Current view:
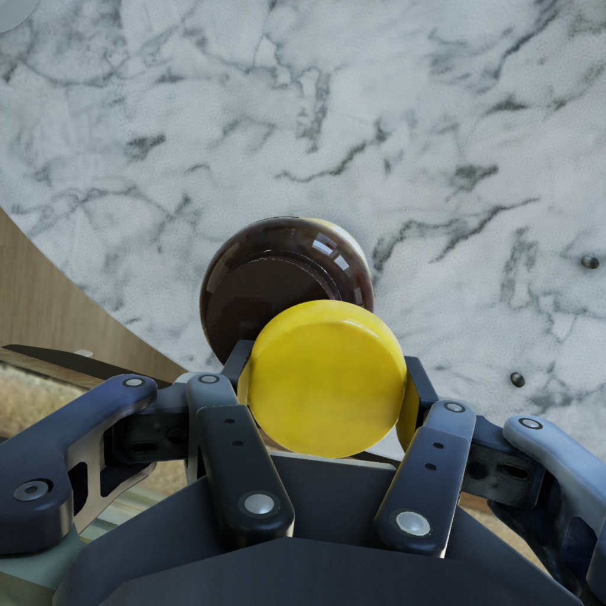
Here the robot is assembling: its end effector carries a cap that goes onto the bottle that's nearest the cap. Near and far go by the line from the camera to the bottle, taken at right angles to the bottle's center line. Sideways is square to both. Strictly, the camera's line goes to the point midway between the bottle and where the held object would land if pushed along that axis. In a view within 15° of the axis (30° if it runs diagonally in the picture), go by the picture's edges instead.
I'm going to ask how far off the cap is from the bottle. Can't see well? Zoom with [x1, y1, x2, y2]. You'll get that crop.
[120, 160, 490, 530]
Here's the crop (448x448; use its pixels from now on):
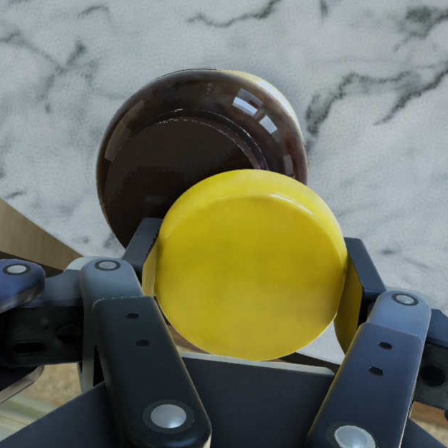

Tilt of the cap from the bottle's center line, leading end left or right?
left

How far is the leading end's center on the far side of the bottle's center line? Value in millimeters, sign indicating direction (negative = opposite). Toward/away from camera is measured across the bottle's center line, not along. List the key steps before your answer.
Leading end at [249, 257], bottle at [181, 200]
Gap along the axis ≈ 5.1 mm
Pushed straight on, it lands at [250, 252]
Its miss has a component of 17.9 px away from the camera
Scale that way ≈ 3.13 px/mm
Offset = 17.9 / 3.13 = 5.7 mm
Final answer: 5.7

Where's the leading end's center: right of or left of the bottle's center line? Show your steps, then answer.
Leading end at [249, 257], bottle at [181, 200]
Gap along the axis ≈ 5.1 mm
Pushed straight on, it lands at [250, 252]
Its miss has a component of 85.0 px right
Scale that way ≈ 3.25 px/mm
Offset = 85.0 / 3.25 = 26.2 mm
Final answer: right

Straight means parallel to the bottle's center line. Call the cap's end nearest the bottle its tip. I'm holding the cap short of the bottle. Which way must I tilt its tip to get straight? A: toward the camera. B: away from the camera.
B

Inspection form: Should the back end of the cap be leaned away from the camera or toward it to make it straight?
The back end should be leaned 8° toward the camera.

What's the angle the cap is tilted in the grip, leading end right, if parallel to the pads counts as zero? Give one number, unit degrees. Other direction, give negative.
0

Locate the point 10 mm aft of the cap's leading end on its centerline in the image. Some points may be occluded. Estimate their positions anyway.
[249, 274]

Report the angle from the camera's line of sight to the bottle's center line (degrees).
16

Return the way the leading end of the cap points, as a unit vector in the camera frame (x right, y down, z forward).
[0.06, -0.33, 0.94]

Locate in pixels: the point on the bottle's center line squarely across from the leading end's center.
[178, 203]
